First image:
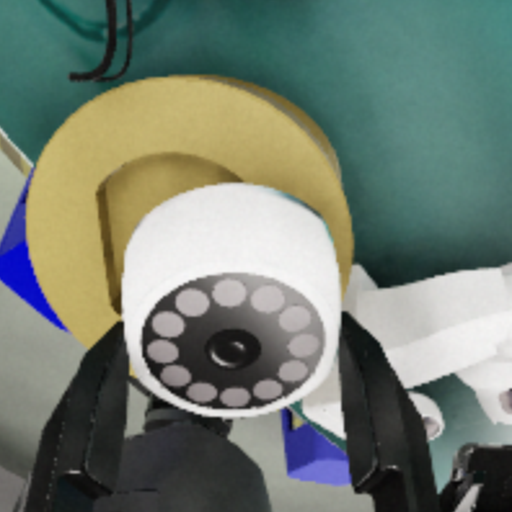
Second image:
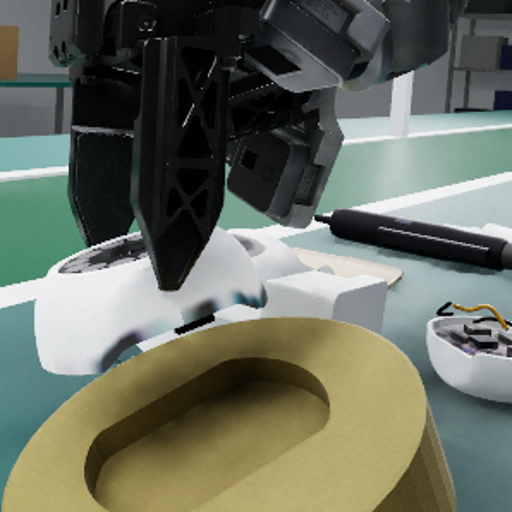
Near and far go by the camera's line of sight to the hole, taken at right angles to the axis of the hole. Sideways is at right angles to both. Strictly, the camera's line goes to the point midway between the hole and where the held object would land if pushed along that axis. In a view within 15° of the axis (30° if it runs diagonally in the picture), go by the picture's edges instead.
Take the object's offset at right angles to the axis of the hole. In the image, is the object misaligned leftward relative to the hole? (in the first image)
No
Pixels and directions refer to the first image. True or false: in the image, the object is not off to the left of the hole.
True
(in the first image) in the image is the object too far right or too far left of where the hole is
too far right
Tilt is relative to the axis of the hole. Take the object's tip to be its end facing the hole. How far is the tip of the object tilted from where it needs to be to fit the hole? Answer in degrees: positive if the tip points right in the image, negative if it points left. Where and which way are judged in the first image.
-11°
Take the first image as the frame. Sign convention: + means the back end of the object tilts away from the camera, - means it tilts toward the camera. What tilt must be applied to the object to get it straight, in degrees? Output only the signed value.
-2
